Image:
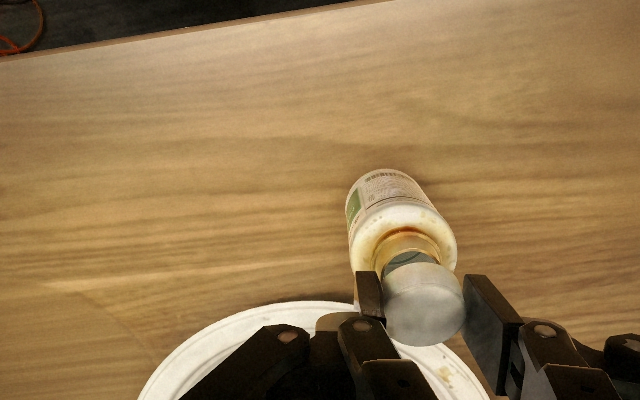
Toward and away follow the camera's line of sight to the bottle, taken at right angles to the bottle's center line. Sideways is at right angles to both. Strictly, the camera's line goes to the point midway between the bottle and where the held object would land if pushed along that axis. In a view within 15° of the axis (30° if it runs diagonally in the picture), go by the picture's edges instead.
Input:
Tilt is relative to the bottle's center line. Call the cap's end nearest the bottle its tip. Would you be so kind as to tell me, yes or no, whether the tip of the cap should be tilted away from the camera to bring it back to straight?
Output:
Yes

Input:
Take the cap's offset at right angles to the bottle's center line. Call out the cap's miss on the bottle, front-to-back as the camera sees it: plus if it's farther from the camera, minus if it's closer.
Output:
+1.8 mm
